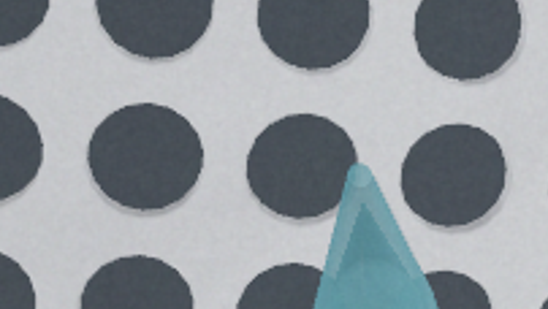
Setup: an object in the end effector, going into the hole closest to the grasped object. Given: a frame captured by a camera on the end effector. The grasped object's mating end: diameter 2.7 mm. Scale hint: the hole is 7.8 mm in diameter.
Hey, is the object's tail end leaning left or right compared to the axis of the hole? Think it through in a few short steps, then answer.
Leading end at (359, 175)
20 mm back along its center line: (369, 257)
If it were straight, that would be at (398, 253)
The difference has a component of 29.5 px left
At about 18.26 px/mm, that's 29.5 / 18.26 = 1.6 mm
Its tail end leans asin(1.6 / 20) = 5° that way, so its leading end points right
So: left
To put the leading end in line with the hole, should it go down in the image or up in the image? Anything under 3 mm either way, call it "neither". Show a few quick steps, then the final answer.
Leading end at (359, 175), hole at (303, 170)
Gap along the axis ≈ 6.3 mm
Pushed straight in, it lands at (350, 155)
Its miss has a component of 12.6 px up in the image
Scale that way ≈ 14.32 px/mm
Offset = 12.6 / 14.32 = 0.9 mm
So: neither
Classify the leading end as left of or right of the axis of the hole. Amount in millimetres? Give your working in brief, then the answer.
Leading end at (359, 175), hole at (303, 170)
Gap along the axis ≈ 6.3 mm
Pushed straight in, it lands at (350, 155)
Its miss has a component of 46.8 px right
Scale that way ≈ 14.66 px/mm
Offset = 46.8 / 14.66 = 3.2 mm
So: right, 3.2 mm
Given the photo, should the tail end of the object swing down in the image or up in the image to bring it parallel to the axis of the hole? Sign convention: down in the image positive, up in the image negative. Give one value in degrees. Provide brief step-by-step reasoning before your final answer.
Leading end at (359, 175)
20 mm back along its center line: (369, 257)
If it were straight, that would be at (398, 253)
The difference has a component of 3.3 px down in the image
At about 17.7 px/mm, that's 3.3 / 17.7 = 0.2 mm
Its tail end leans asin(0.2 / 20) = 1° that way, so its leading end points up in the image
So: -1
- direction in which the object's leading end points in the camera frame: [-0.10, -0.24, 0.97]
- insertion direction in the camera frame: [-0.18, -0.23, 0.96]
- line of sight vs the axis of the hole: 13 degrees
